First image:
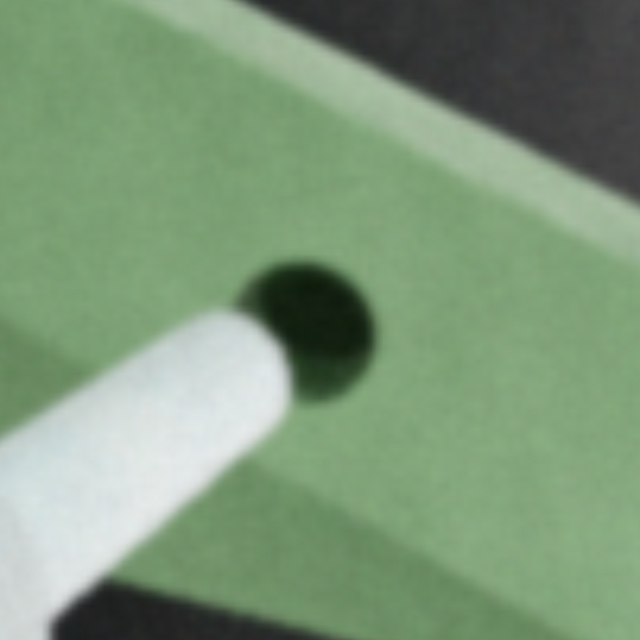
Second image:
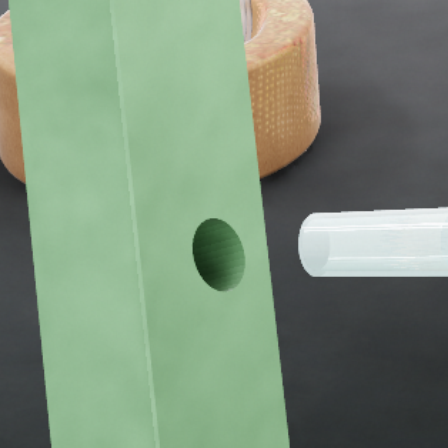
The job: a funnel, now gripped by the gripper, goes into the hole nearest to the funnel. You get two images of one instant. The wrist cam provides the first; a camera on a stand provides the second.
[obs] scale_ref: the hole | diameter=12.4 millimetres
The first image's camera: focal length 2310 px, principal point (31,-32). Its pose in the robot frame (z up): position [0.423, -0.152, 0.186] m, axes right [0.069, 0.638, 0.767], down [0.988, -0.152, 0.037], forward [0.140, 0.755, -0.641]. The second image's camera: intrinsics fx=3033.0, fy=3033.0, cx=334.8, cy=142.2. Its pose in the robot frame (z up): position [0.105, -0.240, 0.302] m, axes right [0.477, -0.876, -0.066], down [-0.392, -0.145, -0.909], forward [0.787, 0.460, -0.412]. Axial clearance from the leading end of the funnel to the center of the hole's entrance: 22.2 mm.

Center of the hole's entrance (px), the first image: (301,333)
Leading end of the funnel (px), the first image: (227,376)
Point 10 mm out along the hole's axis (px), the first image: (283,362)
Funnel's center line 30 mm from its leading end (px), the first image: (42,513)
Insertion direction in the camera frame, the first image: [0.26, -0.09, 0.96]
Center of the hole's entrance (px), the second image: (219,254)
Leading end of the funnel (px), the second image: (316,245)
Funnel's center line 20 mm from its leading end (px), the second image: (422,242)
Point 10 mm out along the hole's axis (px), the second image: (262,242)
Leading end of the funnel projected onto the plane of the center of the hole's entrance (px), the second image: (217,271)
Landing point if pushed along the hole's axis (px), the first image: (275,308)
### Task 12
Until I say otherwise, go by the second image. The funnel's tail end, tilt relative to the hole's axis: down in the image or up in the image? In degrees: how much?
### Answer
Down, 12°
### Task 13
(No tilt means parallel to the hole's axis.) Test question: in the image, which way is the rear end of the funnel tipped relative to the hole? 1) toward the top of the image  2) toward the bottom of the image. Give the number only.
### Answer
2
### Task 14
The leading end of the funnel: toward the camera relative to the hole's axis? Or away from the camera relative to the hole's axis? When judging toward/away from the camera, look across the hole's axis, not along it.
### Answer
Toward
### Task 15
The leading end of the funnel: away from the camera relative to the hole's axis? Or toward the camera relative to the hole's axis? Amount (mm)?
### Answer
Toward, 1 mm
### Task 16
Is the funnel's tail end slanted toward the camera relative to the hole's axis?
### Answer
No
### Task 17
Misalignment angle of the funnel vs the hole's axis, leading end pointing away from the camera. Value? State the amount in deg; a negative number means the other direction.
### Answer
-6
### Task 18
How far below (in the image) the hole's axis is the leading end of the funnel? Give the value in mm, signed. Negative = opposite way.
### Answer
3
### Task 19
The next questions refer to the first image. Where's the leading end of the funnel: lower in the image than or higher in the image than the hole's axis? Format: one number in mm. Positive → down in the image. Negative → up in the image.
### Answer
-2
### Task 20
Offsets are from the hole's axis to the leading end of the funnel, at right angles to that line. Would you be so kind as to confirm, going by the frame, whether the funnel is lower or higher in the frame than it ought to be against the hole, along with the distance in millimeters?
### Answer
Higher, 2 mm
